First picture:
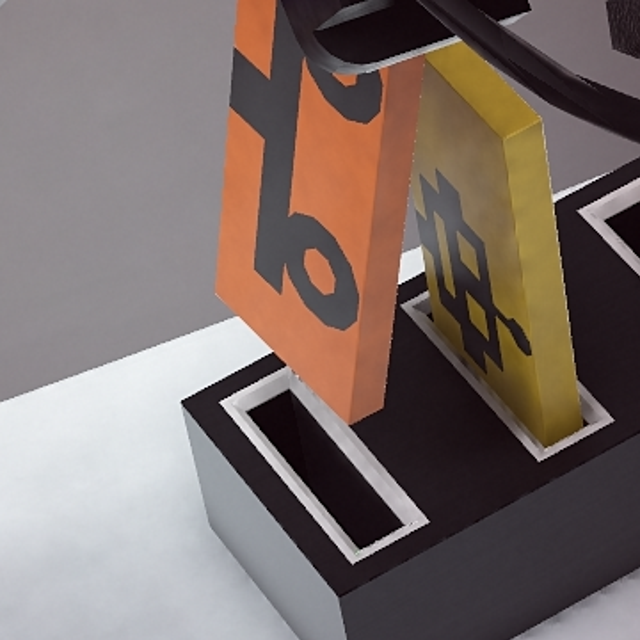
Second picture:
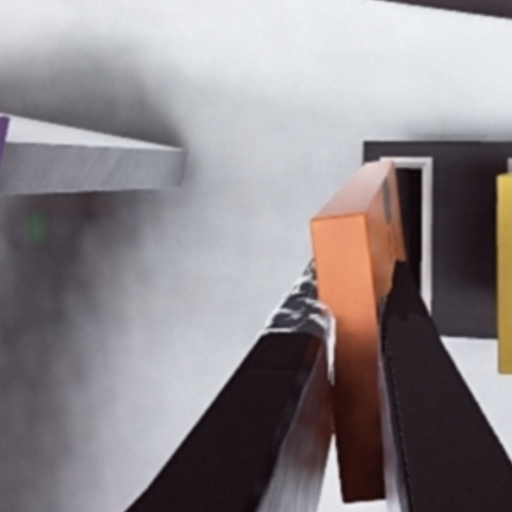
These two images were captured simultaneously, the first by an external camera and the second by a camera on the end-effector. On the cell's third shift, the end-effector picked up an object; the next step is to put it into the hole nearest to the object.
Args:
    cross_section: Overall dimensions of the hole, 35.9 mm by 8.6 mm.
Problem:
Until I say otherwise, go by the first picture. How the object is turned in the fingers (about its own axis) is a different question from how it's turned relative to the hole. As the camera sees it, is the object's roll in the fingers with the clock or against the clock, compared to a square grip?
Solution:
against the clock

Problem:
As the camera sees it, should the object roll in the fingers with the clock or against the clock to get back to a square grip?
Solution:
with the clock

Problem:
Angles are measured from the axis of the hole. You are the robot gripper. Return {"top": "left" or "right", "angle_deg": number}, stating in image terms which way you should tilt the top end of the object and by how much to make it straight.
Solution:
{"top": "left", "angle_deg": 12}

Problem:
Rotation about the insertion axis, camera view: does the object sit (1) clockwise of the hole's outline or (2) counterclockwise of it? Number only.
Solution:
2

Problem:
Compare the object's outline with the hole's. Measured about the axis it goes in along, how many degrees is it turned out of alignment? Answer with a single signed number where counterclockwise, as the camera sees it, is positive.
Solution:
+7 degrees

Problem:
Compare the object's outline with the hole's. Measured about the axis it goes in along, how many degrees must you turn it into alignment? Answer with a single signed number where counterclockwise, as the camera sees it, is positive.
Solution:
-7 degrees

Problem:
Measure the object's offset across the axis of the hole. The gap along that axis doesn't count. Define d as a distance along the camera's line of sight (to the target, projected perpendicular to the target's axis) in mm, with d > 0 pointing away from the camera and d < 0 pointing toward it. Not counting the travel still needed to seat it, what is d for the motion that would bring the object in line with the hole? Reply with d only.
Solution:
-2.7

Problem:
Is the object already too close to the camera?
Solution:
No

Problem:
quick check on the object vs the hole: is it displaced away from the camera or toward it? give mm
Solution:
away from the camera, 2.7 mm
